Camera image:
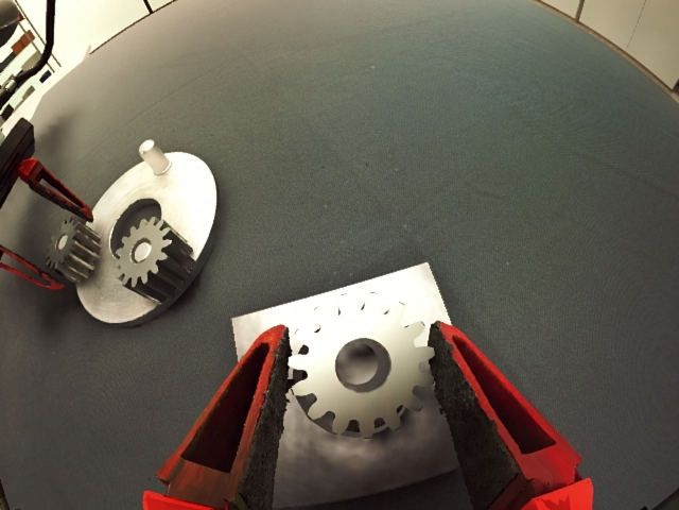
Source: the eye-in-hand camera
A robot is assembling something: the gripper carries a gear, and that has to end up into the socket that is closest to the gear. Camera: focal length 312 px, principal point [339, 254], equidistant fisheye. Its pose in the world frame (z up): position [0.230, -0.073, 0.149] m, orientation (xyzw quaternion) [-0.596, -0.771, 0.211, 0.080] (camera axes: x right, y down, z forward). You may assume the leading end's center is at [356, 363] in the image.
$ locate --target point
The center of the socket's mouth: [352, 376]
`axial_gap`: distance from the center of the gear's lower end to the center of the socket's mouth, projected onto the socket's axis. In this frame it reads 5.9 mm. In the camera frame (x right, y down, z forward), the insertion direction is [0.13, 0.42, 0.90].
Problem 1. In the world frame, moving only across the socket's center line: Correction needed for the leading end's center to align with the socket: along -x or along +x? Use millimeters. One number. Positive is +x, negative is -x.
+5

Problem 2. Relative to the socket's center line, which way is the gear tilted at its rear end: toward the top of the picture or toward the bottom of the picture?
Down

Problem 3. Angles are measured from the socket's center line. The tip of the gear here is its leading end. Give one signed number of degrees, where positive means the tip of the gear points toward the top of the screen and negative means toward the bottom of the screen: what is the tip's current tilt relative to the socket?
7

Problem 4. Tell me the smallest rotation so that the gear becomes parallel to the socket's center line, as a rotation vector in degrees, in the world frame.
[10, -4, 0]

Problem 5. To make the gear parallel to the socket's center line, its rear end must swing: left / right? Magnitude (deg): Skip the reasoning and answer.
Left, 8 deg

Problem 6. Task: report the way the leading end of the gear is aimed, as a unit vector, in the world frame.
[-0.07, -0.17, -0.98]

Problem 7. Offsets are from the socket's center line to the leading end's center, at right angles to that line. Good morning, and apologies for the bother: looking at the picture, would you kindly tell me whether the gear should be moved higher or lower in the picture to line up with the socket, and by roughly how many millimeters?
Lower, by 5 mm

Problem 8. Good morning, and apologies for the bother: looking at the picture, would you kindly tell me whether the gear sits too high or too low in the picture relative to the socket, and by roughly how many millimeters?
Too high, by 5 mm

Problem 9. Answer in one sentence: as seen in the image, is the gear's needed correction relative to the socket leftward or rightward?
Its needed correction is leftward.

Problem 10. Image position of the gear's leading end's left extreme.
[297, 363]

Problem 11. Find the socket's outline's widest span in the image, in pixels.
122 px

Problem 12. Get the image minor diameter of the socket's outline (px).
118 px

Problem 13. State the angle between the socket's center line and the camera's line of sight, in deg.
6 deg

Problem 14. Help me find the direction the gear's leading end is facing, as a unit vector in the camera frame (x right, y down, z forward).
[-0.02, 0.31, 0.95]

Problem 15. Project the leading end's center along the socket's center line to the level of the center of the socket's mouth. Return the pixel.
[358, 364]
